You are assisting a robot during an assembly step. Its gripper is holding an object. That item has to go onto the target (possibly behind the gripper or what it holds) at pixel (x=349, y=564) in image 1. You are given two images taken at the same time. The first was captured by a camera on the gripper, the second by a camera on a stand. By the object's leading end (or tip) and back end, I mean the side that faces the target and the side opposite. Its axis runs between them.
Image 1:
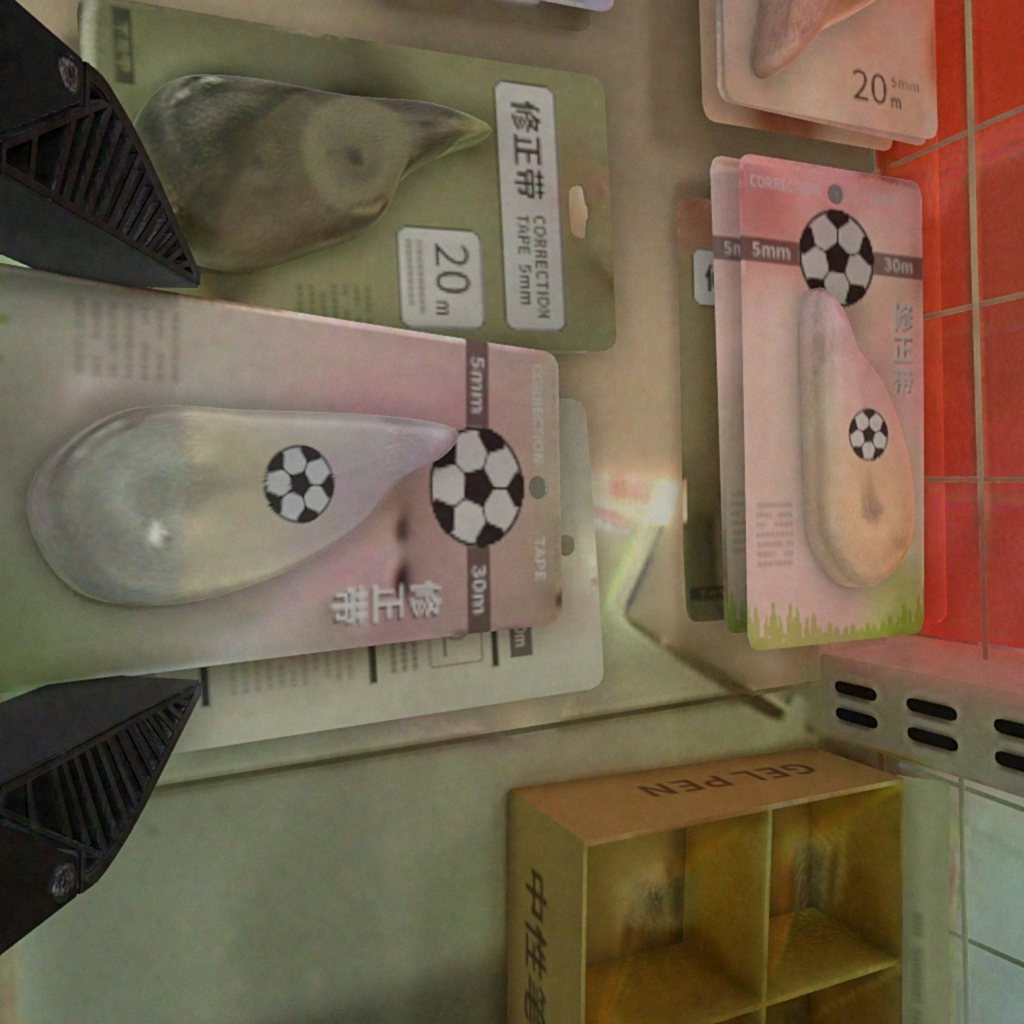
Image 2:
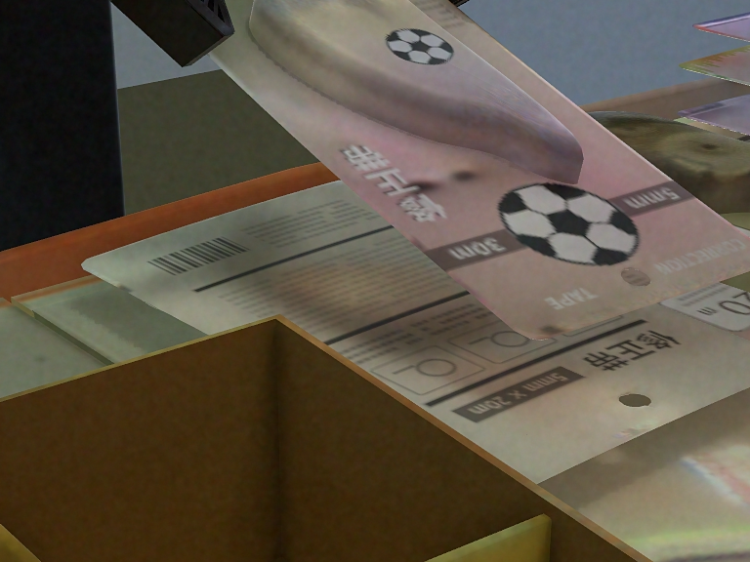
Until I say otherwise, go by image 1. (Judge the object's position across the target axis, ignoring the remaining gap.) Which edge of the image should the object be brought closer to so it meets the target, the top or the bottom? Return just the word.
bottom
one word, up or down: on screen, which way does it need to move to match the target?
down
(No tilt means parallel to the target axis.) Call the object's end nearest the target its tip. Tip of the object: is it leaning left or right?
Left.
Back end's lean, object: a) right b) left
a
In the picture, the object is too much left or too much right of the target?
Too much left
